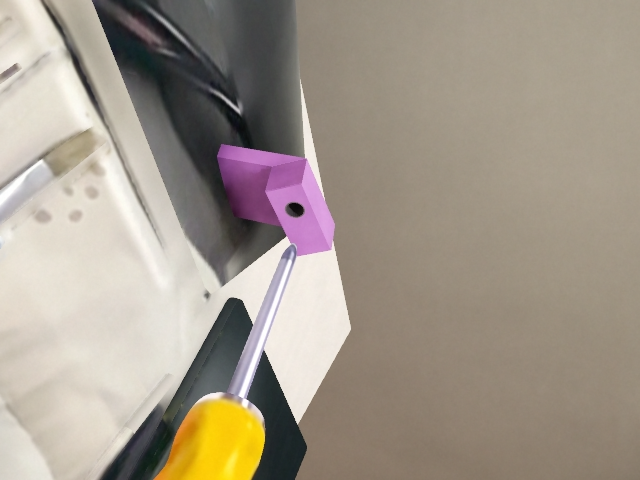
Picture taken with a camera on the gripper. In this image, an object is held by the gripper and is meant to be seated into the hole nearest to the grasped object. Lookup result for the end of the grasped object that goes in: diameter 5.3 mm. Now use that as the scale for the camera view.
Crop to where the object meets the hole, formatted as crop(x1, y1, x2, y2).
crop(220, 180, 370, 330)
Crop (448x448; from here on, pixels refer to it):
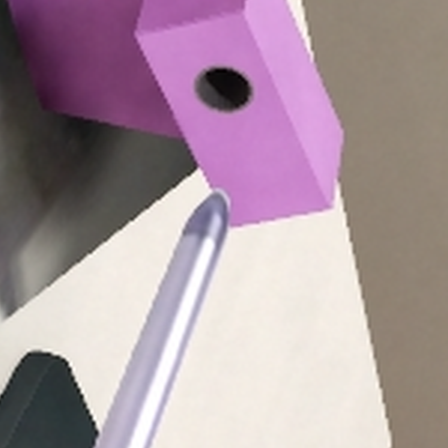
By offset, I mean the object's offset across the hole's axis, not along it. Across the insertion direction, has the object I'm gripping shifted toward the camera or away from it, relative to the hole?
It has shifted away from the camera.
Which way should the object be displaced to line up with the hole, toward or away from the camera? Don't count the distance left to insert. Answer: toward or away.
toward
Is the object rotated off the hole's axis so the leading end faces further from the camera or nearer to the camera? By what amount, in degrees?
further, 9°
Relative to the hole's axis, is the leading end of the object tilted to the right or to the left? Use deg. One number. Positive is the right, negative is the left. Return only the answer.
+6
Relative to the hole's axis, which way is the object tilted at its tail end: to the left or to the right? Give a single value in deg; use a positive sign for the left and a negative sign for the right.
+6
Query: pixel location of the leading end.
[220, 195]
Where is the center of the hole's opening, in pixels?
[223, 89]
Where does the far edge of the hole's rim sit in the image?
[219, 109]
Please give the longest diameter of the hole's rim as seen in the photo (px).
54 px
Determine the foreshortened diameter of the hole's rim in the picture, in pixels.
41 px
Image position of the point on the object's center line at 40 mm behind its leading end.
[140, 400]
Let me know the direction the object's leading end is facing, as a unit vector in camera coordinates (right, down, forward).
[0.17, -0.52, 0.83]
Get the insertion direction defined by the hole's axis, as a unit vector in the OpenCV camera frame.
[0.11, -0.66, 0.74]
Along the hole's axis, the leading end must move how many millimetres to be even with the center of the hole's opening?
12.0 mm
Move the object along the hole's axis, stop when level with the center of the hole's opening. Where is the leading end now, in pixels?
[233, 132]
